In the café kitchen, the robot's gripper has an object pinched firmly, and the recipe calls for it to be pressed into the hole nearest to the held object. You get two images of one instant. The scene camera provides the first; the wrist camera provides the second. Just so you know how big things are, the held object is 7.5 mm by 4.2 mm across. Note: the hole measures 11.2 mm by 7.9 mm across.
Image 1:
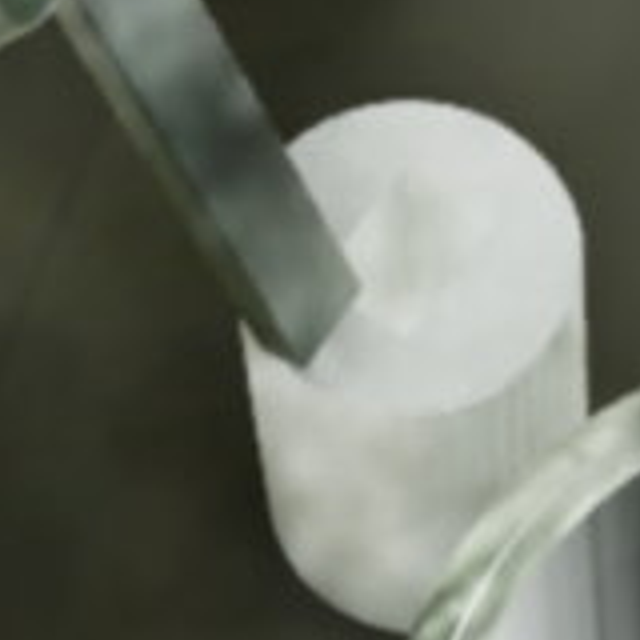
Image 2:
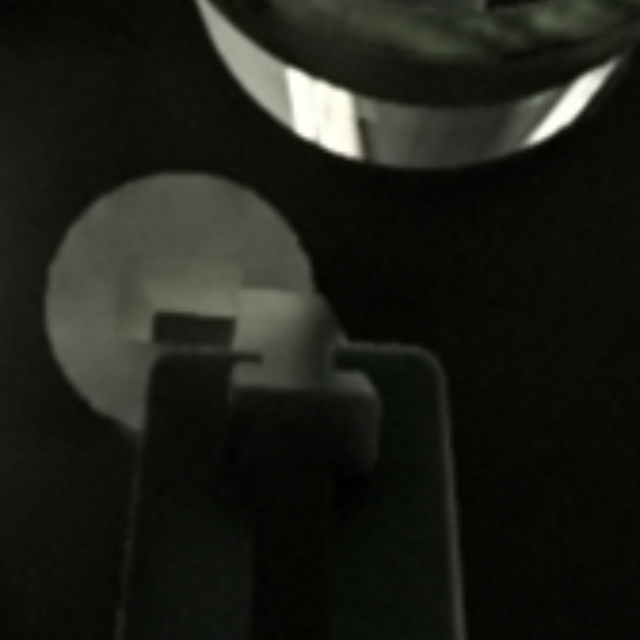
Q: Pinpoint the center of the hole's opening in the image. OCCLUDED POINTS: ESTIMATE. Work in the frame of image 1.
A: (406, 251)

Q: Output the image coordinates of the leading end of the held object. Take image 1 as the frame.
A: (313, 320)

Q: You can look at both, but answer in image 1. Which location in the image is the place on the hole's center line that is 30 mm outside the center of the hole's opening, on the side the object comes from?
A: (385, 22)

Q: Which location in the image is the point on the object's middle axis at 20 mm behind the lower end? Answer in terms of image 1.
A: (214, 153)

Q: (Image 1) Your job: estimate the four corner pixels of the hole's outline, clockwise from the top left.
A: (405, 165), (498, 220), (407, 339), (314, 282)

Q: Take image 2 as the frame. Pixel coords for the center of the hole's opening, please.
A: (178, 301)

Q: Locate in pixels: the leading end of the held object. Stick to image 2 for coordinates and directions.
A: (280, 314)

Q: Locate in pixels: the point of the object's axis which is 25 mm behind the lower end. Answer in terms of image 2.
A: (287, 349)

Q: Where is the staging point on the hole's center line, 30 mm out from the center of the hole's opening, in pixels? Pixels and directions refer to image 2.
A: (141, 221)

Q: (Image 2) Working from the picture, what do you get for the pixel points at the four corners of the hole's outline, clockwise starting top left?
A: (122, 253), (244, 265), (235, 350), (112, 338)

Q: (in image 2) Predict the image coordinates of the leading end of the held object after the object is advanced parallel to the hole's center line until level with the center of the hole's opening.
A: (280, 321)

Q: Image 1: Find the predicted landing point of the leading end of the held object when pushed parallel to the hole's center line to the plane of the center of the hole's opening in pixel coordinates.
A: (316, 345)

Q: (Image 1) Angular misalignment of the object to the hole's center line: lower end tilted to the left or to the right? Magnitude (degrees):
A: 14.7 deg right

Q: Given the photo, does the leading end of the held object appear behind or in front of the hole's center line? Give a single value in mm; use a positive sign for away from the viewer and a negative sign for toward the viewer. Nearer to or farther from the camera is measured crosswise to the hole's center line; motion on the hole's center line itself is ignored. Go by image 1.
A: -6.5

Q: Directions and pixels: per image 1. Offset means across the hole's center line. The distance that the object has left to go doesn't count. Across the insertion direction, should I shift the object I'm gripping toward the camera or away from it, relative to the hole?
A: I should shift it away from the camera.

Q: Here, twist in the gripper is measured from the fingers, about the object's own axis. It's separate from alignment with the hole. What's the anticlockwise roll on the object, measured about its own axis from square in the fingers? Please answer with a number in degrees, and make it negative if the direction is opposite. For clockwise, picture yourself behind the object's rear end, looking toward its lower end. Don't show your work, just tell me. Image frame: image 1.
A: -1.5

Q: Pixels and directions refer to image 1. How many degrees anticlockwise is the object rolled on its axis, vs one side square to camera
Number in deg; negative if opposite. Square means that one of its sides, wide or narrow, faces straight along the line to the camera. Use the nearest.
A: 28.4

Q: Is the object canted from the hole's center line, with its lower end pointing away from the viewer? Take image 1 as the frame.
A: No

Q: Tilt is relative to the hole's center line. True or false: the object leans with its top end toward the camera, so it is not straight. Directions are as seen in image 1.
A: False

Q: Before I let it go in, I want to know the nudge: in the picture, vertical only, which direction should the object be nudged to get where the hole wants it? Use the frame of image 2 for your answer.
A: Up
